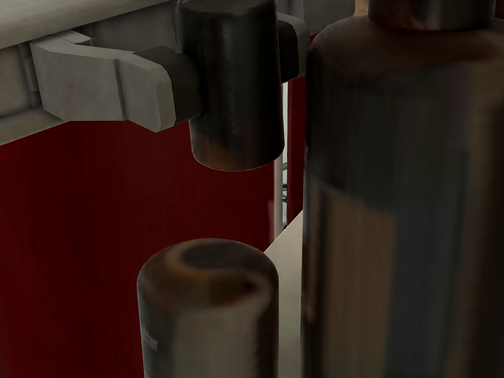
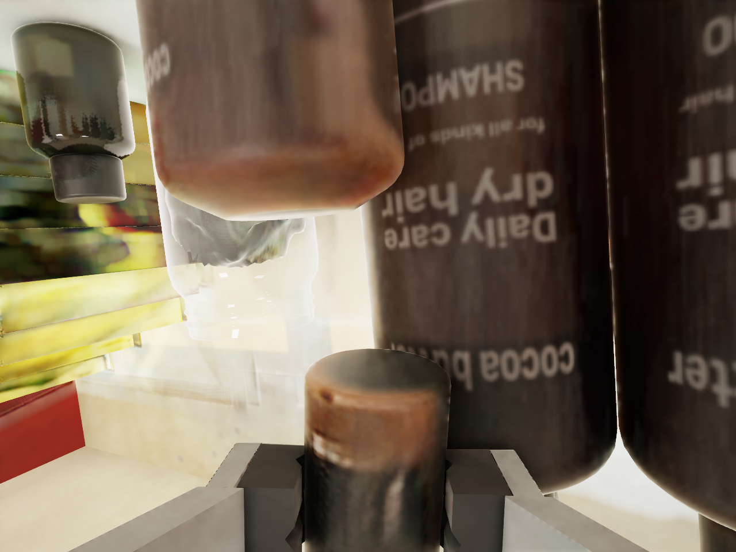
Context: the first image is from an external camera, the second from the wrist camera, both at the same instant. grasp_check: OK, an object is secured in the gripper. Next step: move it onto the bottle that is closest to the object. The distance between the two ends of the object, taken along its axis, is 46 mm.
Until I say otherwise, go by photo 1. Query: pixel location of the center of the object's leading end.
(238, 150)

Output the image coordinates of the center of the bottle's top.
(207, 255)

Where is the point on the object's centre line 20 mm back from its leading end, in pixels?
(233, 88)

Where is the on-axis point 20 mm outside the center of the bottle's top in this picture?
(205, 193)

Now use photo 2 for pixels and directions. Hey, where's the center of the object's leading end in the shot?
(377, 369)

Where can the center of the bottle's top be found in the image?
(292, 214)

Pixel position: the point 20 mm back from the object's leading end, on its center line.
(374, 467)

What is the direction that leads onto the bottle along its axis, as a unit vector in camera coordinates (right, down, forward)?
[-0.10, -0.99, -0.08]

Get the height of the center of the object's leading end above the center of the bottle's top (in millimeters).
30.1

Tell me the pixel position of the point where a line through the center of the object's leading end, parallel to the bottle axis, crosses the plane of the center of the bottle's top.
(361, 207)

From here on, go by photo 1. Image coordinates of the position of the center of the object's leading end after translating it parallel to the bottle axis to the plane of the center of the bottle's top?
(240, 242)

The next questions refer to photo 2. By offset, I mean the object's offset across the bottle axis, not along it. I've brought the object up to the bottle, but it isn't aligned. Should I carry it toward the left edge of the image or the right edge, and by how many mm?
The left edge, 12.7 mm

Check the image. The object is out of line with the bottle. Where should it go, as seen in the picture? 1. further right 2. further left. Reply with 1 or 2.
2

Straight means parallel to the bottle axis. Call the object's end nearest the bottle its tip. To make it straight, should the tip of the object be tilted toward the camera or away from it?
The tip should be tilted 4° away from the camera.

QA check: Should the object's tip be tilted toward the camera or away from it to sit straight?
The tip should be tilted 4° away from the camera.

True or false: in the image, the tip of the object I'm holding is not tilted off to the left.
True

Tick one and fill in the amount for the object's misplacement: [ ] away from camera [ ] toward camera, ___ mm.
Toward camera, 1.9 mm

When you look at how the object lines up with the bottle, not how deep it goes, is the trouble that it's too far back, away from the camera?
No

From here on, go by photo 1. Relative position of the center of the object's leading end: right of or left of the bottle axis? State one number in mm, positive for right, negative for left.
10.0

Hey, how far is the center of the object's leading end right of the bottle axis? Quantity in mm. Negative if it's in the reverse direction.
10.0
